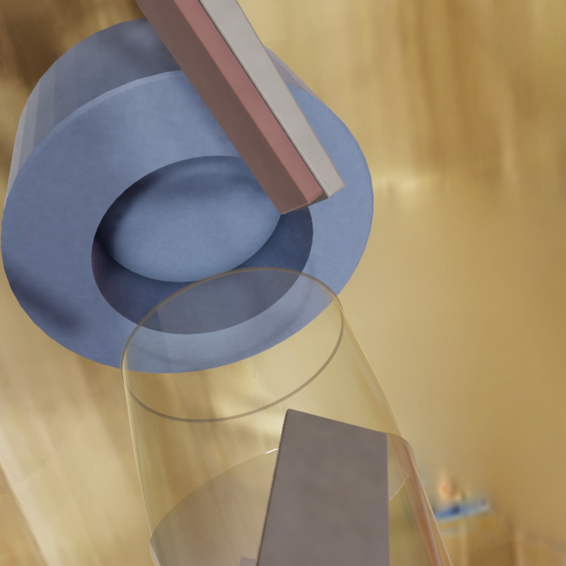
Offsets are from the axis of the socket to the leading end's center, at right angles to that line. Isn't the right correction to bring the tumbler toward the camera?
Yes
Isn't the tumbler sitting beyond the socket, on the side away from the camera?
Yes
